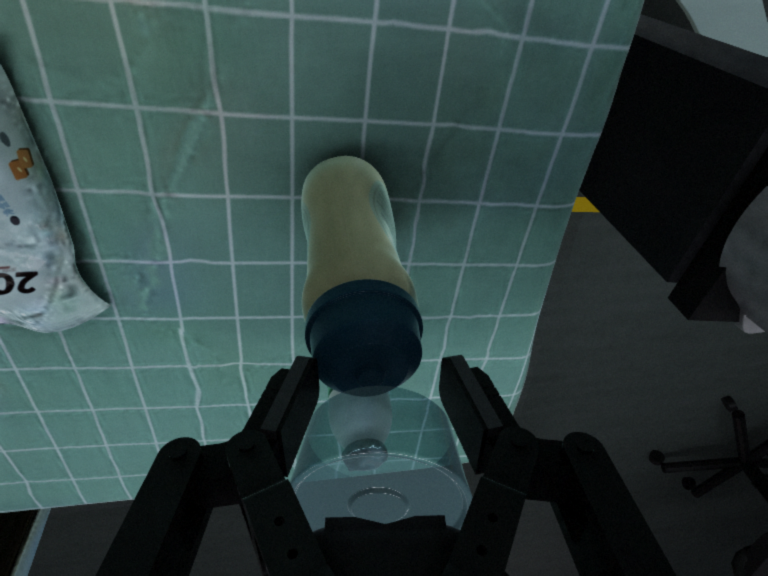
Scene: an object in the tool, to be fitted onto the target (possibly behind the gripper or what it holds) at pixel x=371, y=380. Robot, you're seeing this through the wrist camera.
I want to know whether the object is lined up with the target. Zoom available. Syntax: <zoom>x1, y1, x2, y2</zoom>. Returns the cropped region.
<zoom>200, 320, 440, 560</zoom>
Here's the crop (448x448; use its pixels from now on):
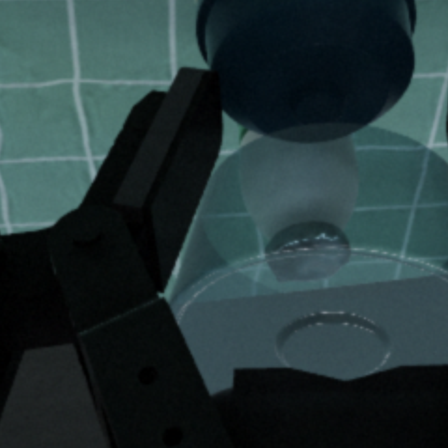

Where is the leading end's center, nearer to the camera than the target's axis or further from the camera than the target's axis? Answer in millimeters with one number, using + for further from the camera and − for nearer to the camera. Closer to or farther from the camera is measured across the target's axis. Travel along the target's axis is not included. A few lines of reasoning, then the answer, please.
Leading end at (335, 218), target at (319, 112)
Gap along the axis ≈ 24.8 mm
Pushed straight on, it lands at (319, 111)
Its miss has a component of 1.1 px nearer to the camera
Scale that way ≈ 3.31 px/mm
Offset = 1.1 / 3.31 = 0.3 mm
Answer: -0.3

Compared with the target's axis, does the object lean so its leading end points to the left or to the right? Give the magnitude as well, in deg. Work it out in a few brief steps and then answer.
Leading end at (335, 218)
20 mm back along its center line: (334, 320)
If it were straight, that would be at (351, 324)
The difference has a component of 16.4 px to the left
At about 6.26 px/mm, that's 16.4 / 6.26 = 2.6 mm
Its rear end leans asin(2.6 / 20) = 7° that way, so its leading end points to the right
Answer: 7 deg right

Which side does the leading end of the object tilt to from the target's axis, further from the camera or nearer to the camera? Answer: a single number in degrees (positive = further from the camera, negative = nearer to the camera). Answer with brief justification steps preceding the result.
Leading end at (335, 218)
20 mm back along its center line: (334, 320)
If it were straight, that would be at (351, 324)
The difference has a component of 5.8 px nearer to the camera
At about 3.19 px/mm, that's 5.8 / 3.19 = 1.8 mm
Its rear end leans asin(1.8 / 20) = 5° that way, so its leading end points further from the camera
Answer: 5
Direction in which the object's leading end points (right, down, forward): [0.00, -0.56, 0.83]
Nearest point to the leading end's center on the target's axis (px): (335, 219)
